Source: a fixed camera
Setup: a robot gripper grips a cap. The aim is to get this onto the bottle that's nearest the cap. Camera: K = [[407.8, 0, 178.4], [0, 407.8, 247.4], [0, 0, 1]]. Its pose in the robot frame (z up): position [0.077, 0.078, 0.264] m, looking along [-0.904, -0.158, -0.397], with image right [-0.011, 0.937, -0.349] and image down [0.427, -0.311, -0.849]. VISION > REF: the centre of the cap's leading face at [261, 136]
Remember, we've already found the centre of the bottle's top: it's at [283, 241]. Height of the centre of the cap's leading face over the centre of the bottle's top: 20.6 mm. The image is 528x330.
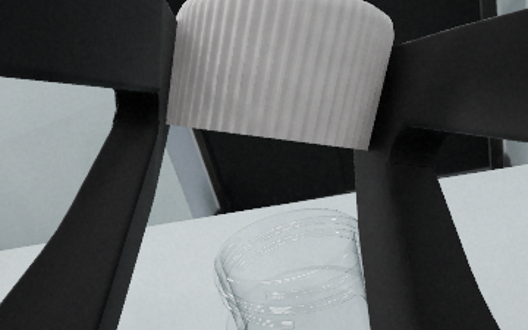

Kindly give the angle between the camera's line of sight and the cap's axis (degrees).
90.0
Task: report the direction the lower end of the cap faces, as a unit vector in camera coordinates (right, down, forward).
[-0.12, 0.95, 0.28]
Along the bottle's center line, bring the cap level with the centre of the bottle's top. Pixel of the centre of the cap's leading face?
[292, 246]
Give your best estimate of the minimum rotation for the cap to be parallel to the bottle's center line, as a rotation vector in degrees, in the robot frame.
[27, 9, 0]
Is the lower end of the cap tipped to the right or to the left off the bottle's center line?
Left
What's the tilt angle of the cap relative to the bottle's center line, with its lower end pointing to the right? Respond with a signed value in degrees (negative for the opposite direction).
-26.0
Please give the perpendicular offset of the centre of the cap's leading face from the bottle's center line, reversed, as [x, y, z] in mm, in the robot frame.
[-2.9, -1.0, 0.0]
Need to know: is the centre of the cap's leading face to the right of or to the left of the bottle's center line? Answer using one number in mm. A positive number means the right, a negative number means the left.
1.3
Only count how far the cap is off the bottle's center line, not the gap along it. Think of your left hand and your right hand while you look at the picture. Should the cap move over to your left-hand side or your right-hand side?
It should move over to the left-hand side.
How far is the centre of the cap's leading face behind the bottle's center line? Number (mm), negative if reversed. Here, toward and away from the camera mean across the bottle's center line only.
-2.8
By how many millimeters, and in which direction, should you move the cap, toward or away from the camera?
2.8 mm away from the camera
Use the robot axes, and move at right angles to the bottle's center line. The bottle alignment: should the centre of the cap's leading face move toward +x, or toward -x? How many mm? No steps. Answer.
2.9 mm -x
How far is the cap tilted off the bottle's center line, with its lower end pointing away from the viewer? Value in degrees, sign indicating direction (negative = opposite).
-12.6
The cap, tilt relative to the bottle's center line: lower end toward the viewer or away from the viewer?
Toward
